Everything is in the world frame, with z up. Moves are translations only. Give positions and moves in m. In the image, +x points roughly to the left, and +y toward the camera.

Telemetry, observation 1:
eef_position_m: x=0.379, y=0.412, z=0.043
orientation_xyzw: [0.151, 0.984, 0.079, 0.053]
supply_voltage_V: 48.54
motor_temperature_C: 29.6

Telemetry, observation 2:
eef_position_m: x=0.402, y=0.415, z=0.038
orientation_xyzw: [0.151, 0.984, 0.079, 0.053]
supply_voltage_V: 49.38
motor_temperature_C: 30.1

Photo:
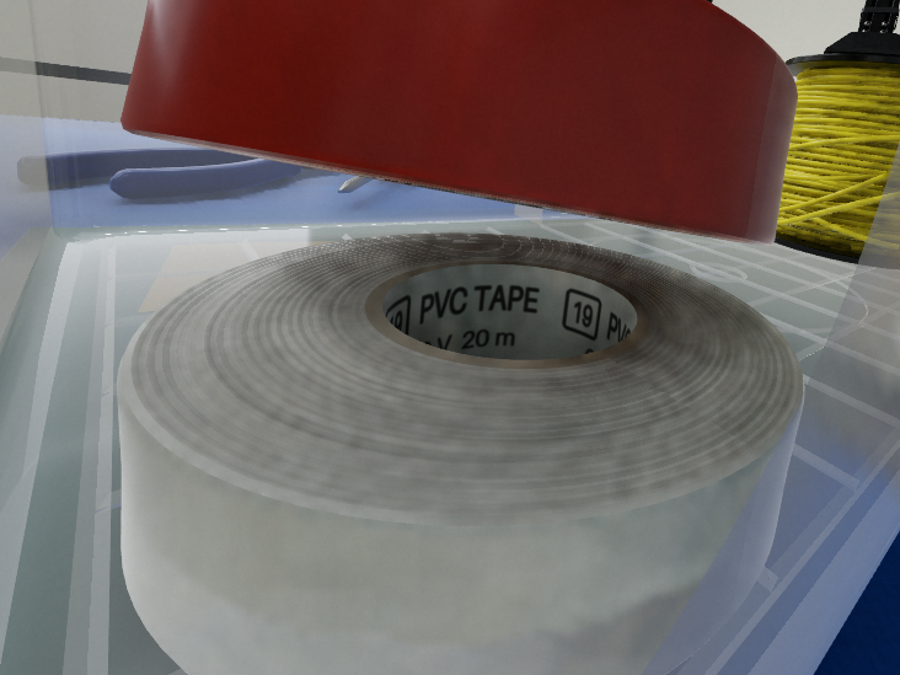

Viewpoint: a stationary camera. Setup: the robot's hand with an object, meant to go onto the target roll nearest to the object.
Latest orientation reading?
[0.151, 0.984, 0.079, 0.053]
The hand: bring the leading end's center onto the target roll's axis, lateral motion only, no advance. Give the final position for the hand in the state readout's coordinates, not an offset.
x=0.397, y=0.419, z=0.038
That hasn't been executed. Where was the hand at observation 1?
x=0.379, y=0.412, z=0.043
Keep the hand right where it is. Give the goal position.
x=0.402, y=0.415, z=0.038
